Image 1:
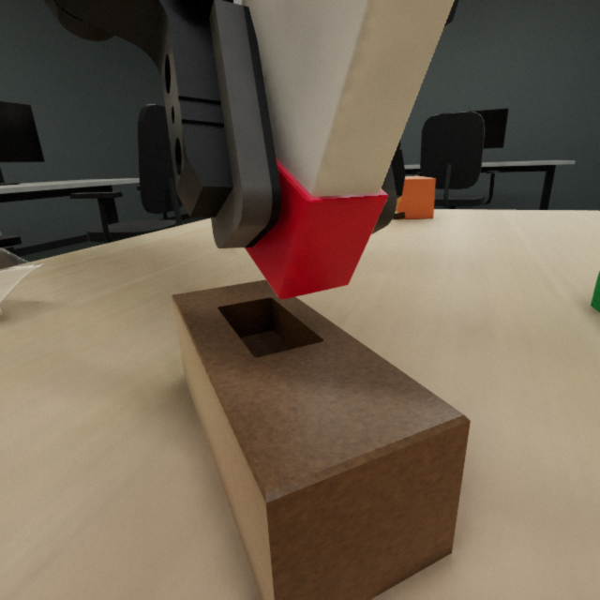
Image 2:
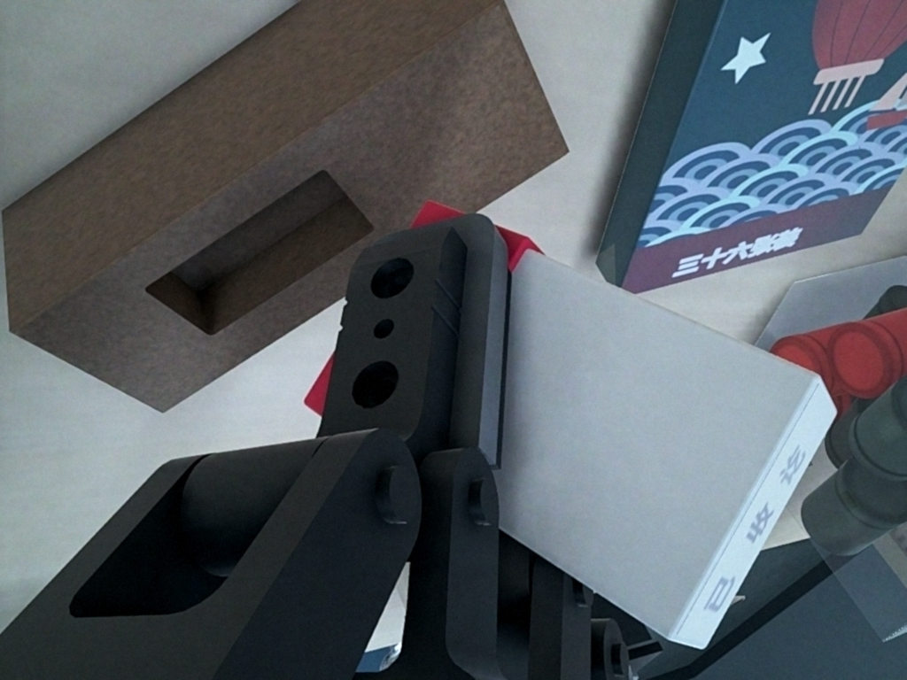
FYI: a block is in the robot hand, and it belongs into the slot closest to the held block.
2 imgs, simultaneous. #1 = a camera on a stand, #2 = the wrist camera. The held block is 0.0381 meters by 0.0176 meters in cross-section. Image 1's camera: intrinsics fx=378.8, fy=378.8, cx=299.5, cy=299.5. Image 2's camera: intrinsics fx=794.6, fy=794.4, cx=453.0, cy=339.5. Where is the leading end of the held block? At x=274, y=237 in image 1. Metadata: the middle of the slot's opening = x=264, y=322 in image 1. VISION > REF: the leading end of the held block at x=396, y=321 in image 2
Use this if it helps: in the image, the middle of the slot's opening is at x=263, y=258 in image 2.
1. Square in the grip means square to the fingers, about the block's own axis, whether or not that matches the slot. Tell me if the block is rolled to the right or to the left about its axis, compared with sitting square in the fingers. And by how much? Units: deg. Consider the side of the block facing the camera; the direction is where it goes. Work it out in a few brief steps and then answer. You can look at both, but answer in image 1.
Across its leading end, its midline runs from x=239, y=241 to x=306, y=233
Square in the fingers, that would run from x=237, y=238 to x=308, y=237
So it's rolled about 9° to the right
Answer: Right, 9 degrees
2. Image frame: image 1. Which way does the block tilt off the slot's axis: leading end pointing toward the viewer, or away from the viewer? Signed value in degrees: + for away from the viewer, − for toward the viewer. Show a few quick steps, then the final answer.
If it were straight, the block would be seen about 80° from end-on
It's seen about 56° from end-on
Its tail end leans 80 - 56 = 24° toward the viewer, so its leading end points away from the viewer
Answer: 24
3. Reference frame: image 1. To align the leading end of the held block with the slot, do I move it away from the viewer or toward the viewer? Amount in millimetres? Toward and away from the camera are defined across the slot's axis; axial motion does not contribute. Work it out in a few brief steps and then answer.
Image 1: leading end at x=274, y=237, slot at x=264, y=322
Image 2: leading end at x=396, y=321, slot at x=263, y=258
Let g be the gap along the axis, d the offset away from image 1's camera, and s the offset to the right in image 1
s ≈ 4.0 mm
In image 1 it looks 19.3 mm out along the axis: 0.92 g + 0.39 d - 0.01 s = 19.3
In image 2 it looks 17.2 mm across the axis (right is positive): -1.0 d - 0.05 s = 17.2
Solving: g = 28.4 mm, d = -17.4 mm
Answer: Away, 17.4 mm
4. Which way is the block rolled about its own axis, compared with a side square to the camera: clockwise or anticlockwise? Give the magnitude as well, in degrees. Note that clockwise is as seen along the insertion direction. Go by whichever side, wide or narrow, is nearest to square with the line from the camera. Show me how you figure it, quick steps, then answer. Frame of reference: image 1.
Across its leading end, its midline runs from x=239, y=241 to x=306, y=233
Square to the camera, that would run from x=237, y=227 to x=311, y=247
So it's rolled about 35° anticlockwise
Answer: Anticlockwise, 35 degrees
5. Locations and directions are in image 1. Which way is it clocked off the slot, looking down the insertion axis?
Counterclockwise
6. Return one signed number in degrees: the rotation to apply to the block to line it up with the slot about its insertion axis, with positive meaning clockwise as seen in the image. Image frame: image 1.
8
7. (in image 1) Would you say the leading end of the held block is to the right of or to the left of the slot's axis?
Right
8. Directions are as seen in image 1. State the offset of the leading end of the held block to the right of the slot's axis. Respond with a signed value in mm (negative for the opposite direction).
4.0
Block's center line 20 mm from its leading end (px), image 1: x=295, y=154
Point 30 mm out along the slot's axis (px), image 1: x=257, y=220
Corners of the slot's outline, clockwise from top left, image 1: x=216, y=307, x=271, y=297, x=325, y=341, x=254, y=358
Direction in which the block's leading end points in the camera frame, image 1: [-0.25, 0.71, 0.66]
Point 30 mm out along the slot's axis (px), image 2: x=305, y=379
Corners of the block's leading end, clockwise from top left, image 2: x=427, y=197, x=481, y=248, x=368, y=435, x=300, y=403
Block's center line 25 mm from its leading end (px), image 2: x=505, y=380
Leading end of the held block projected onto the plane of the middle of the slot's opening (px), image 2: x=346, y=212
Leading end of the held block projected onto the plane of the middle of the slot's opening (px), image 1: x=281, y=347
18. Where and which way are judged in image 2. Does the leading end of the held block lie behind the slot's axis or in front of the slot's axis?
In front
